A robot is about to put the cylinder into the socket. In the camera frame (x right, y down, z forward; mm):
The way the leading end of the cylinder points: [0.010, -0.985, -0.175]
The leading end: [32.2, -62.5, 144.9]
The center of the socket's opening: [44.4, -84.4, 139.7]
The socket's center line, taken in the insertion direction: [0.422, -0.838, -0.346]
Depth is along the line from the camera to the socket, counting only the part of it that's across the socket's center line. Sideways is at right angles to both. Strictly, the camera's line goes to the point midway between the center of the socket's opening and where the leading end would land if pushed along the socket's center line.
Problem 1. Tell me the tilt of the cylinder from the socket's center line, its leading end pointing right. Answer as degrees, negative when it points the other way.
-26
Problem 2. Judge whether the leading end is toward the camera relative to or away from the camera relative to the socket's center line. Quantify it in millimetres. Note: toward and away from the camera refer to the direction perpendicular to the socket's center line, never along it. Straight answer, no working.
toward, 3.8 mm
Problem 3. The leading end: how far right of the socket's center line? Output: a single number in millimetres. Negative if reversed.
-1.0
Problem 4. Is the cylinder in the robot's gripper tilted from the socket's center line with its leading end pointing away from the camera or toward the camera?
away
